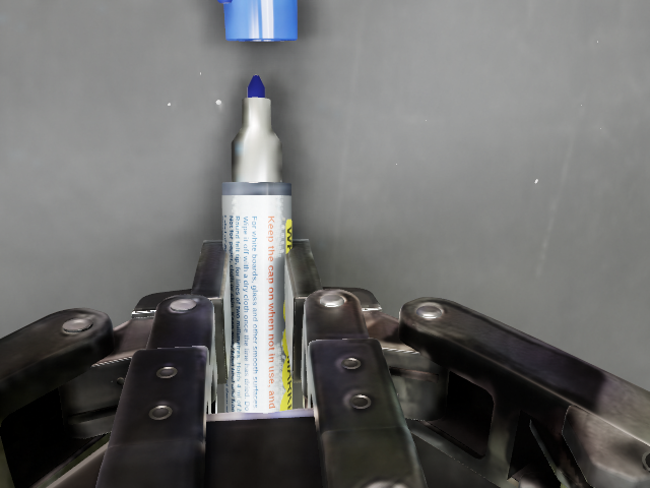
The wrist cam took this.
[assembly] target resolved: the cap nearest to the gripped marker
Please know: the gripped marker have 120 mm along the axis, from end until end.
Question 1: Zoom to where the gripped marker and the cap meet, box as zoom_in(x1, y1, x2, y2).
zoom_in(180, 20, 340, 180)
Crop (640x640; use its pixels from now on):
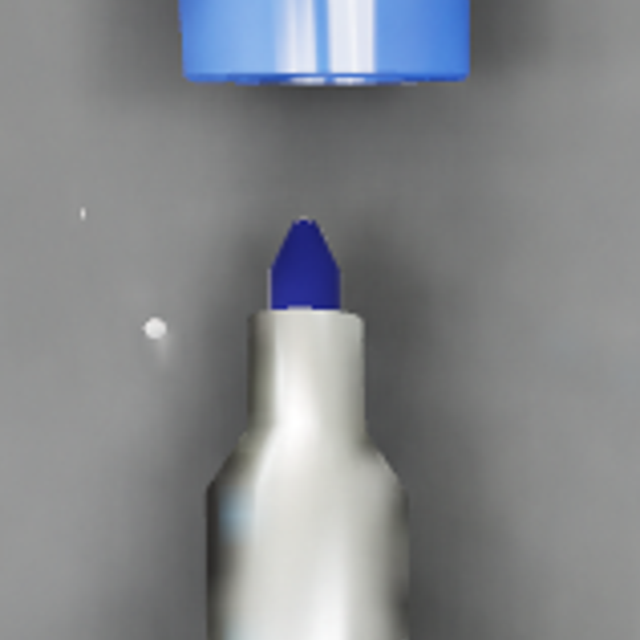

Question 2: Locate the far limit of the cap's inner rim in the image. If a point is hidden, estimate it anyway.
(327, 82)

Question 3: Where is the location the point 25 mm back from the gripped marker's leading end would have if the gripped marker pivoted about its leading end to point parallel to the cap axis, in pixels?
(320, 607)

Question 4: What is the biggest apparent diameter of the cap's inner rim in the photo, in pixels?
211 px

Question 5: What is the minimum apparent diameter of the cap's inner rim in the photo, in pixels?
5 px

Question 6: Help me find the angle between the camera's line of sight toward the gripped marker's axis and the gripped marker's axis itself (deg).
78°

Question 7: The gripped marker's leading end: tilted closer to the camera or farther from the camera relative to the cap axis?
farther

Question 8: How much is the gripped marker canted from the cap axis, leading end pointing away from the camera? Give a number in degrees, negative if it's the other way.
+14

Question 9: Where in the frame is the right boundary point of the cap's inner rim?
(434, 80)

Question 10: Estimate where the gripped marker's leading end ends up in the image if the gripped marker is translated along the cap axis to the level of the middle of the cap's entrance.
(299, 81)

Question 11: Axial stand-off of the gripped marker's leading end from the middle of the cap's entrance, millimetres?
8.2 mm

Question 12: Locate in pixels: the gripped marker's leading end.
(304, 218)

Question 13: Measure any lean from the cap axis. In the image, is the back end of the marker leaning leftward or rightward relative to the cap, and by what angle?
Leftward, 2°

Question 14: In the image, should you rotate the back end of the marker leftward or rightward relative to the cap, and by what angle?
Rightward, 2°

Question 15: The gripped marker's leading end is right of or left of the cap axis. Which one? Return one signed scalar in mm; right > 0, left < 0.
-1.8

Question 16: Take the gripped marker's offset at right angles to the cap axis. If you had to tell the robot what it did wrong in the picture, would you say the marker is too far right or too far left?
I'd say it's too far left.

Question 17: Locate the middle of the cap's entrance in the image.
(327, 80)

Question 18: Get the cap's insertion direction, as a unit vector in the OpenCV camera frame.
[-0.01, -0.95, -0.31]
